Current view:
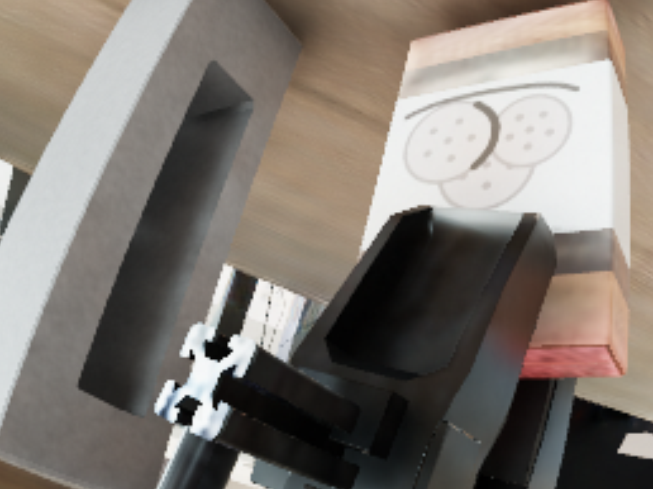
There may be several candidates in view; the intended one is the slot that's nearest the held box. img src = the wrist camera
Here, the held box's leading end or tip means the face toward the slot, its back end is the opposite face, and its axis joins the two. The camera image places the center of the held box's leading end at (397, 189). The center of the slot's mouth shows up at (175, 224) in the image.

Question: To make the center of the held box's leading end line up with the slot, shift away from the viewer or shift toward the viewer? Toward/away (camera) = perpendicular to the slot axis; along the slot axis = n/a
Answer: Toward
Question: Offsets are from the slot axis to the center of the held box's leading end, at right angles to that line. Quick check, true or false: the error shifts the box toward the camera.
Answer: False
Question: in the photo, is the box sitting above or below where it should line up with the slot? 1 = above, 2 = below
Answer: 1
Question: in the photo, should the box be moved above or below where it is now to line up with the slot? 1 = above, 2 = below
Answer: 2
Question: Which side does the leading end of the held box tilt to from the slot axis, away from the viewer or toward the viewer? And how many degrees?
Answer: Toward, 1°
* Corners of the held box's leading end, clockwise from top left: (411, 36), (439, 80), (378, 377), (335, 347)
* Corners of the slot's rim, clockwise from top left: (211, 56), (256, 102), (144, 420), (75, 388)
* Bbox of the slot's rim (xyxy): [75, 56, 256, 420]
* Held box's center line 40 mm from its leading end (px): (587, 164)
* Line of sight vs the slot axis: 41°
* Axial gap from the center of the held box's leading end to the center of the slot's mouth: 34.4 mm
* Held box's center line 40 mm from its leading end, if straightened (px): (586, 163)
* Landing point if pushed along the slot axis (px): (271, 206)
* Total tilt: 1°
